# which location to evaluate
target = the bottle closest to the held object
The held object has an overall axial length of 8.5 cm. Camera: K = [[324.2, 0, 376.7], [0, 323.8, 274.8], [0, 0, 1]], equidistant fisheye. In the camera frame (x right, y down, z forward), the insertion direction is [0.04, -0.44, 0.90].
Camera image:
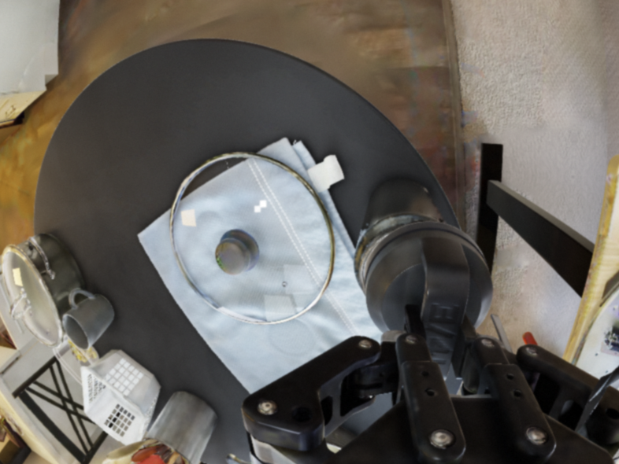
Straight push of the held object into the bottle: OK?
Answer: No. Shift the held object 12 mm left and 10 mm farther from the camera. Then guide it straight in.
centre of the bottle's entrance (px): x=409, y=276
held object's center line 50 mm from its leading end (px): x=431, y=303
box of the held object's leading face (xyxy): [375, 220, 471, 306]
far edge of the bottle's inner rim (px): x=415, y=315
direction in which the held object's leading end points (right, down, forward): [0.05, -0.45, 0.89]
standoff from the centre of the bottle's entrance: 7 mm
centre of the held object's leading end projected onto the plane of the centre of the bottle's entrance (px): x=423, y=261
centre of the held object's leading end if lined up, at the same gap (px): x=409, y=281
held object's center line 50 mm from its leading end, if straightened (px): x=431, y=302
